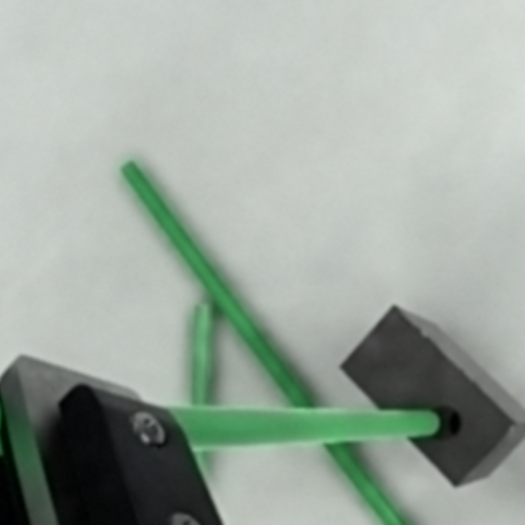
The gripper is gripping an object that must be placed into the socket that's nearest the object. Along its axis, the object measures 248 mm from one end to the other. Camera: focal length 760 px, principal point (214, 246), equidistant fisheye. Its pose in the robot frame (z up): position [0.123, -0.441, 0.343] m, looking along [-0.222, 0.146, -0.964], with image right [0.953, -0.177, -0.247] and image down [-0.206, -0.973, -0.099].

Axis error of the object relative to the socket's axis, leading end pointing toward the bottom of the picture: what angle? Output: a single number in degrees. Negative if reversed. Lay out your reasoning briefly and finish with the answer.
Leading end at (427, 423)
50 mm back along its center line: (371, 425)
If it were straight, that would be at (375, 422)
The difference has a component of 2.9 px toward the bottom of the picture
At about 3.72 px/mm, that's 2.9 / 3.72 = 0.8 mm
Its tail end leans asin(0.8 / 50) = 1° that way, so its leading end points toward the top of the picture
Answer: -1
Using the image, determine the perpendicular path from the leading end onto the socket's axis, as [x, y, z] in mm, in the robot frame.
[3.9, -0.6, 1.3]
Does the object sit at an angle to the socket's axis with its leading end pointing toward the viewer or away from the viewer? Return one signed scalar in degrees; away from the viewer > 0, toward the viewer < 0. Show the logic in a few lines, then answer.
Leading end at (427, 423)
50 mm back along its center line: (371, 425)
If it were straight, that would be at (375, 422)
The difference has a component of 3.9 px away from the viewer
At about 3.49 px/mm, that's 3.9 / 3.49 = 1.1 mm
Its tail end leans asin(1.1 / 50) = 1° that way, so its leading end points toward the viewer
Answer: -1
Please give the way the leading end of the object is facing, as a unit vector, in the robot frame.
[0.30, -0.17, -0.94]
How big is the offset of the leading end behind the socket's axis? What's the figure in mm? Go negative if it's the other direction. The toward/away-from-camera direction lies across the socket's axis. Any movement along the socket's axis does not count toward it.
4.1
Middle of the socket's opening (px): (442, 423)
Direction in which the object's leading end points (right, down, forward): [0.55, 0.20, 0.81]
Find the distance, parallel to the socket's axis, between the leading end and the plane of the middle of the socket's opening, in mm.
Hard to tell from this far: roughly 0 to 11 mm. A closer look would settle it.
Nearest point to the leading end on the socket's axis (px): (439, 423)
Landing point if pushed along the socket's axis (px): (430, 423)
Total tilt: 2°
